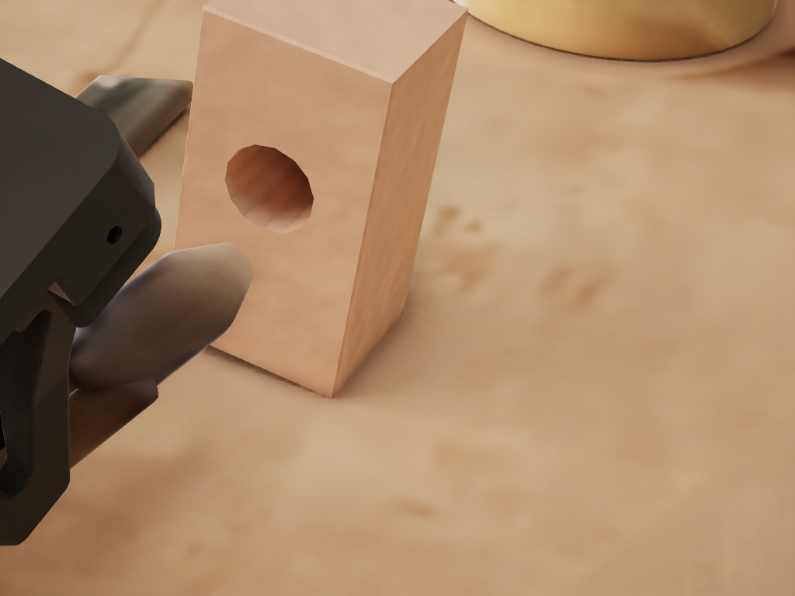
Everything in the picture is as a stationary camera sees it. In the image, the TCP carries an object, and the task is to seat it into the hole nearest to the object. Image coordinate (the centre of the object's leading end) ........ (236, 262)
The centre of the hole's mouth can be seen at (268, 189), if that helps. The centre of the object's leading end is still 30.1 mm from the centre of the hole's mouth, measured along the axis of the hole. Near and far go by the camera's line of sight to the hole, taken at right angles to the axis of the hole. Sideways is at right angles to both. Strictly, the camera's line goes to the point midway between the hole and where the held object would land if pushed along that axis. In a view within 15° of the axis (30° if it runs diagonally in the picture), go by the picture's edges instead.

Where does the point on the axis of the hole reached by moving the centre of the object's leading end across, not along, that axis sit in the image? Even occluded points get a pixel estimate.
(194, 262)
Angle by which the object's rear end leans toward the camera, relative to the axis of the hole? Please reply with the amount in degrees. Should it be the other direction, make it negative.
-17
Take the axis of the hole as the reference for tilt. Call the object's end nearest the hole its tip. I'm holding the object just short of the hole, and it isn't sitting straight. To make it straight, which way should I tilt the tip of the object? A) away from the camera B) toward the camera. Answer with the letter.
A
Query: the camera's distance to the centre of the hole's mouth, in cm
39.8 cm
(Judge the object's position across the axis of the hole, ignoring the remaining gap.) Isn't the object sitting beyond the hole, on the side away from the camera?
No
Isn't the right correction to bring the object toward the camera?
No
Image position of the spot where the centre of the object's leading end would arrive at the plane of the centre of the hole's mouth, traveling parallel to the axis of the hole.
(309, 189)
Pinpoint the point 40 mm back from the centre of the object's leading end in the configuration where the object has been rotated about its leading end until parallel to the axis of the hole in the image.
(123, 375)
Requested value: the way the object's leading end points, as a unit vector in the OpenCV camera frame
[0.63, -0.54, 0.55]
